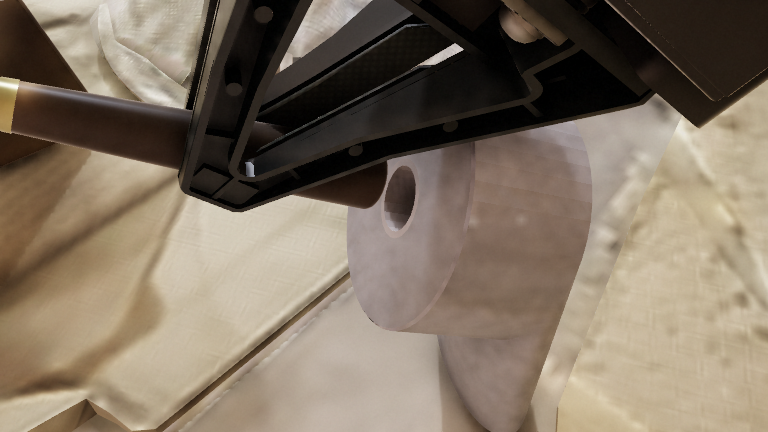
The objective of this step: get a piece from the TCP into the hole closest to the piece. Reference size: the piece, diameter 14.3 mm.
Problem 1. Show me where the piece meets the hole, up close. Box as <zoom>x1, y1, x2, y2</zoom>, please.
<zoom>200, 30, 500, 330</zoom>
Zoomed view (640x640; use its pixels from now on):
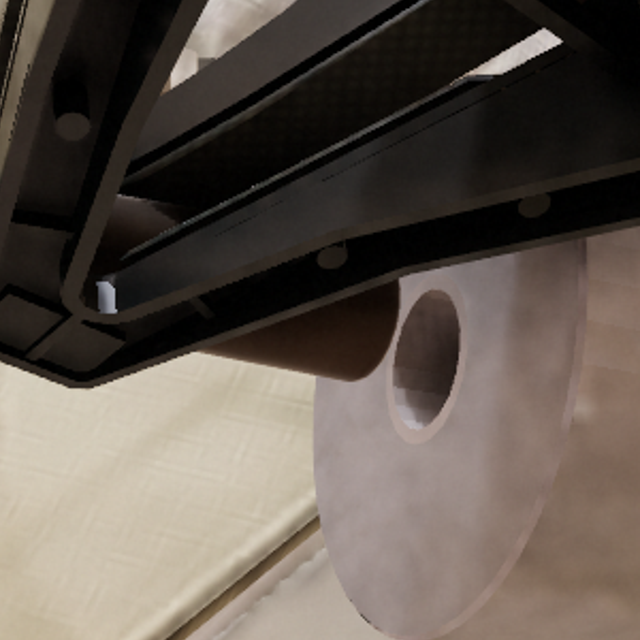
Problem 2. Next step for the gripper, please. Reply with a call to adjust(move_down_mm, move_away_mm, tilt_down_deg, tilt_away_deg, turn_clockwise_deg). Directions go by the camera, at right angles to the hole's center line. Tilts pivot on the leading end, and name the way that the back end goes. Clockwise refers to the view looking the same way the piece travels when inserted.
adjust(3.5, 4.1, 1, 0, 0)
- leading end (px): (375, 316)
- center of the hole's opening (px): (425, 358)
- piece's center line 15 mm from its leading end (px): (238, 289)
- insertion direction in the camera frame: [0.89, 0.14, 0.43]
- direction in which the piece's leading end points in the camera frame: [0.89, 0.15, 0.43]
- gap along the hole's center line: 8.5 mm
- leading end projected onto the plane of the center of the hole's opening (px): (448, 329)
